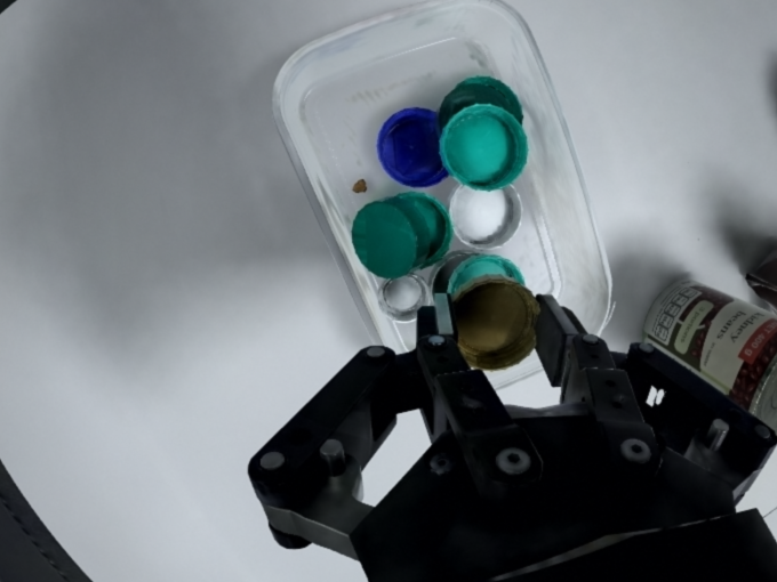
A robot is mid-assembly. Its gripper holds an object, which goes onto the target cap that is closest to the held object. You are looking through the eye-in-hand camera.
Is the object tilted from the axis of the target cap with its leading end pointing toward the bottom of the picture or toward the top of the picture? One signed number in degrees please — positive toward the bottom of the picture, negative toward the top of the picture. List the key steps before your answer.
Leading end at (490, 317)
10 mm back along its center line: (494, 326)
If it were straight, that would be at (497, 325)
The difference has a component of 1.2 px toward the bottom of the picture
At about 2.34 px/mm, that's 1.2 / 2.34 = 0.5 mm
Its tail end leans asin(0.5 / 10) = 3° that way, so its leading end points toward the top of the picture
Answer: -3
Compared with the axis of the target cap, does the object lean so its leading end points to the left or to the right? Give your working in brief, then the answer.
Leading end at (490, 317)
10 mm back along its center line: (494, 326)
If it were straight, that would be at (497, 325)
The difference has a component of 2.9 px to the left
At about 2.36 px/mm, that's 2.9 / 2.36 = 1.2 mm
Its tail end leans asin(1.2 / 10) = 7° that way, so its leading end points to the right
Answer: Right
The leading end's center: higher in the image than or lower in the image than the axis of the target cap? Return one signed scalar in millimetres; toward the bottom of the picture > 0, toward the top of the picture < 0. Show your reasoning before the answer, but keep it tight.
Leading end at (490, 317), target cap at (489, 295)
Gap along the axis ≈ 33.7 mm
Pushed straight on, it lands at (471, 295)
Its miss has a component of 0.7 px toward the top of the picture
Scale that way ≈ 1.9 px/mm
Offset = 0.7 / 1.9 = 0.4 mm
Answer: -0.4
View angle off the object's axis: 24 deg
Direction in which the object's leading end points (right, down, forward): [0.03, -0.37, 0.93]
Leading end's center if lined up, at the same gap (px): (511, 317)
